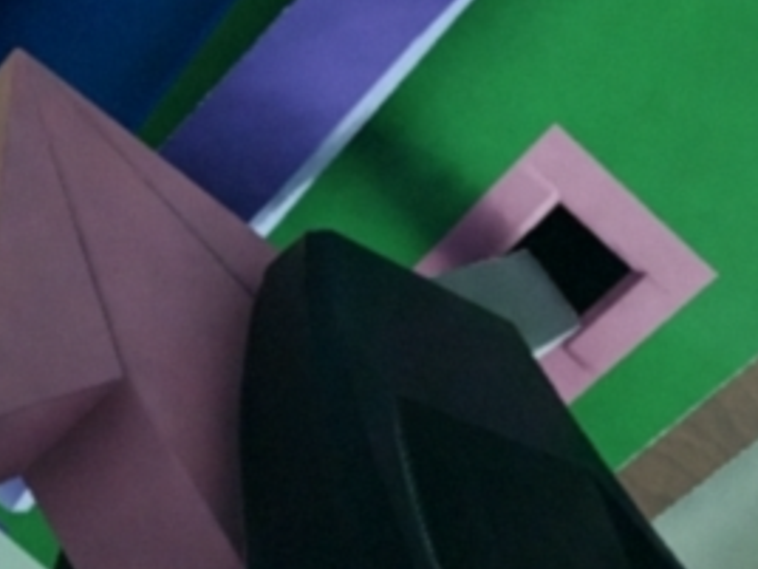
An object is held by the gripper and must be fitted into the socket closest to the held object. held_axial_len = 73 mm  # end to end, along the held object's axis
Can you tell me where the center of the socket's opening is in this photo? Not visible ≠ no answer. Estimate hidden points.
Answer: (560, 272)
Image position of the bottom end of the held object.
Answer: (531, 307)
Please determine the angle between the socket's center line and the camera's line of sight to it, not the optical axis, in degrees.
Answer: 23°
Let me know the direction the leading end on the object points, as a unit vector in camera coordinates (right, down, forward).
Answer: [0.39, -0.06, 0.92]
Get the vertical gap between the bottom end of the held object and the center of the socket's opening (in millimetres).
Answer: 2 mm
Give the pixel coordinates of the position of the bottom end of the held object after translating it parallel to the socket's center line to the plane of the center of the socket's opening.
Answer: (534, 301)
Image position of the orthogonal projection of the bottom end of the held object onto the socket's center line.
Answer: (558, 278)
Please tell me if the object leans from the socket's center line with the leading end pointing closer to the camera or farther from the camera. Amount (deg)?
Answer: Farther, 11°
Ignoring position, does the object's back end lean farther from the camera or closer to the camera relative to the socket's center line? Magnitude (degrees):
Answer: Closer, 11°
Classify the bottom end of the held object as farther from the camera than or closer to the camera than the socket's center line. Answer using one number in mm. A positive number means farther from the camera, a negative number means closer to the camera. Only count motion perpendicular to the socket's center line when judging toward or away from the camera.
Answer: 4
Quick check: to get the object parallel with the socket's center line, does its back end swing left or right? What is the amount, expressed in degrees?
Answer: Right, 15°
